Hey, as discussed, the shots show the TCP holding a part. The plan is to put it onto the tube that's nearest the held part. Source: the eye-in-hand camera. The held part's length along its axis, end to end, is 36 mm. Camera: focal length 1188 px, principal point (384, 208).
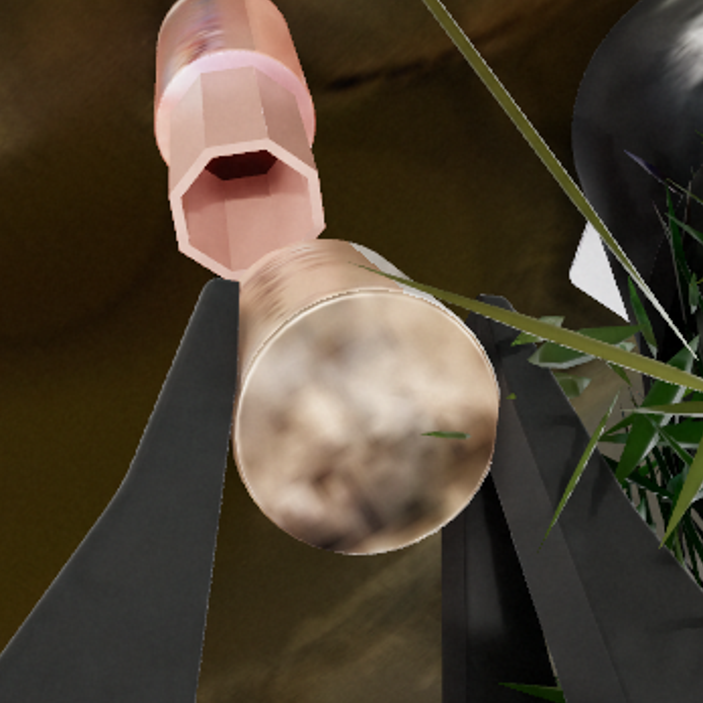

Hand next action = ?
Tilt the part's tail end 4° left and 17° away from the camera, pivoting on its leading end. Shift the part 6 mm left and 12 mm towards the camera. Then push it straight on.
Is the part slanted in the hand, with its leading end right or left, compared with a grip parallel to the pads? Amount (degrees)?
left, 2°
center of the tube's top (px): (248, 211)
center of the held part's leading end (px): (320, 342)
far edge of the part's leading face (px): (340, 441)
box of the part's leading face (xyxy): [214, 237, 422, 444]
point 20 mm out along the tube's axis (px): (258, 281)
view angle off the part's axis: 15°
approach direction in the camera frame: [-0.16, -0.40, 0.90]
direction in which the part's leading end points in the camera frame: [-0.19, -0.11, 0.98]
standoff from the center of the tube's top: 16 mm
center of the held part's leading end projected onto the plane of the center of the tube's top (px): (306, 281)
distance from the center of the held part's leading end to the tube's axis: 13 mm
